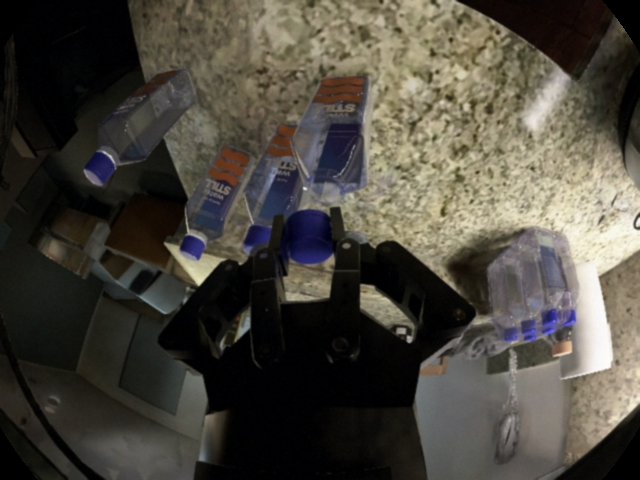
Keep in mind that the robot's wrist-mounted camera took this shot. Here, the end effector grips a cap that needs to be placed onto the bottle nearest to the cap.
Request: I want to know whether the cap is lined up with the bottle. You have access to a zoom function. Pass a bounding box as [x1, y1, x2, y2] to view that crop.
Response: [260, 170, 360, 270]
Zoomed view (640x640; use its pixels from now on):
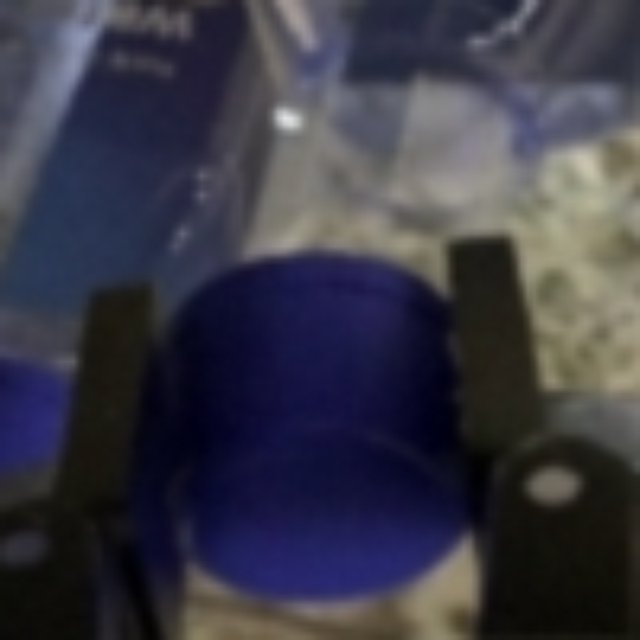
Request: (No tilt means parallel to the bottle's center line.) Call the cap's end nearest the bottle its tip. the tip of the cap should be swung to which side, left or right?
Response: right
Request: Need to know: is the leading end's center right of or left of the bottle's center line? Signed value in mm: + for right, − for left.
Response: -4.3
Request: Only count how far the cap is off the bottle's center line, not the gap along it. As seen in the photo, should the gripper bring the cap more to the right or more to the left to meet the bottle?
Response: It should bring it more to the right.
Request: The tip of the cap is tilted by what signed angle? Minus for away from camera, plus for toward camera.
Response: -7°
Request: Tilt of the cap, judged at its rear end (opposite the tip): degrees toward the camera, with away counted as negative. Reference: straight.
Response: 7°
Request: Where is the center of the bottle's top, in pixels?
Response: [374, 273]
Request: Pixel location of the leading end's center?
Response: [313, 353]
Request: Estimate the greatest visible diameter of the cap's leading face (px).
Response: 301
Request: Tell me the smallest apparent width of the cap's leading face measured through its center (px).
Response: 190
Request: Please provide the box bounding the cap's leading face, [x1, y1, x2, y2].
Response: [162, 251, 463, 442]
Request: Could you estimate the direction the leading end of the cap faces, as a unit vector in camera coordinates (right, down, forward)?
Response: [-0.06, -0.81, 0.58]
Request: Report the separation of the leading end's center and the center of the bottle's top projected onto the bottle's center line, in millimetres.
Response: 12.9
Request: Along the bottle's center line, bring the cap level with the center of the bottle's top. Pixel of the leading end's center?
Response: [337, 257]
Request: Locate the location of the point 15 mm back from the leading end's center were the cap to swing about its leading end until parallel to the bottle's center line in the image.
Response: [281, 475]
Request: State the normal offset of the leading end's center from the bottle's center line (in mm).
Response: 4.4
